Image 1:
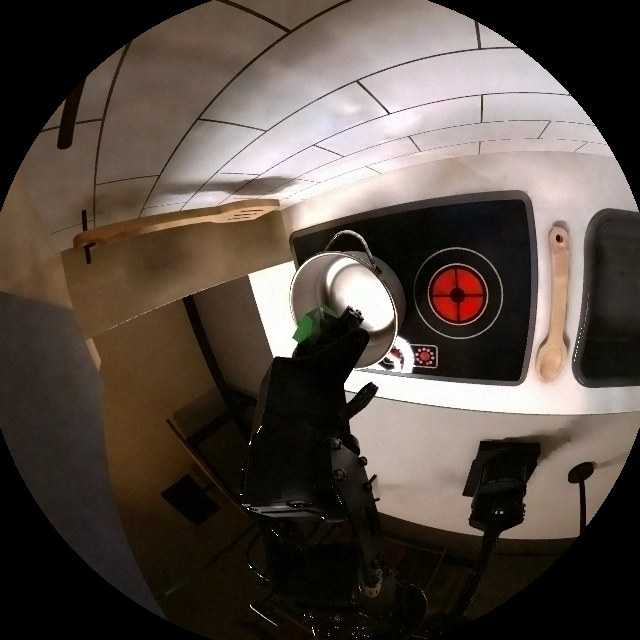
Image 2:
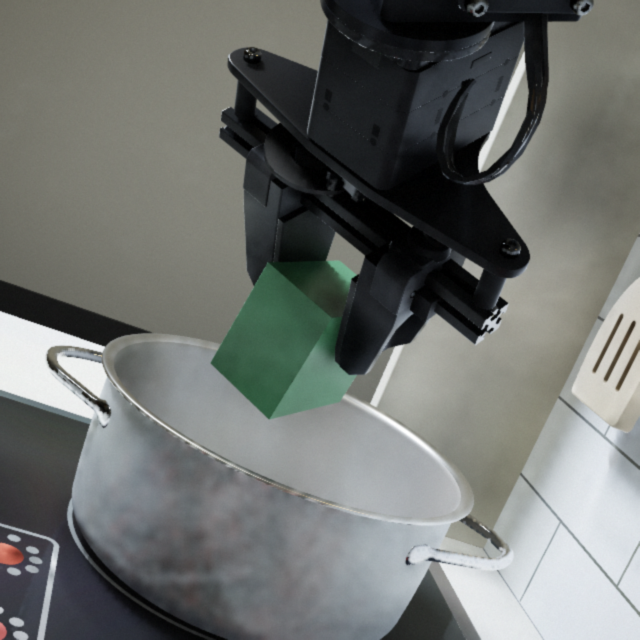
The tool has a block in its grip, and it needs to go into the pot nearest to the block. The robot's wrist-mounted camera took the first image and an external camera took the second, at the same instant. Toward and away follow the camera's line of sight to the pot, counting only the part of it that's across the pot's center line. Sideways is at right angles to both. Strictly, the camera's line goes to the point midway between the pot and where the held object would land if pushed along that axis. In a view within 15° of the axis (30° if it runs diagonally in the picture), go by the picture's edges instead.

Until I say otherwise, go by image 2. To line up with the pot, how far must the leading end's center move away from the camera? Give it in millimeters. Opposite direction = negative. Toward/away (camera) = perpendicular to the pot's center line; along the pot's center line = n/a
1
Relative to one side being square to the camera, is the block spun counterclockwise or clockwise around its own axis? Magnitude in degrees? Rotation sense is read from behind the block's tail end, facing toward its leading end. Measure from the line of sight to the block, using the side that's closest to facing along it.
25° clockwise
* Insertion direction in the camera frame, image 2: [-0.38, 0.91, 0.19]
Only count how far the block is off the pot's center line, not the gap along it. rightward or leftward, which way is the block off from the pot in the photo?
leftward
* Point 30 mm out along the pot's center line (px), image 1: (318, 327)
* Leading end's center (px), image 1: (333, 326)
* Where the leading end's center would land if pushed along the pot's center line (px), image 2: (266, 408)
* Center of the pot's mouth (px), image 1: (336, 315)
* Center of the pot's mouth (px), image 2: (292, 417)
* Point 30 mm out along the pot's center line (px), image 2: (329, 329)
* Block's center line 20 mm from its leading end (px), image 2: (308, 331)
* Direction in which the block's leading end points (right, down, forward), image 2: [-0.49, 0.79, 0.37]
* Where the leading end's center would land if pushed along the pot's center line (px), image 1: (337, 323)
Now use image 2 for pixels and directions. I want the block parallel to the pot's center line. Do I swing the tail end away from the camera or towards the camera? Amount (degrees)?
11° away
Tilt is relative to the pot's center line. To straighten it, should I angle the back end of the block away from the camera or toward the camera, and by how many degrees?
Away from the camera, 11 degrees
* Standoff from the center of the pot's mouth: 8 mm
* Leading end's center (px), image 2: (277, 383)
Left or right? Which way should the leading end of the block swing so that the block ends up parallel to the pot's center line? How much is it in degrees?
8° right
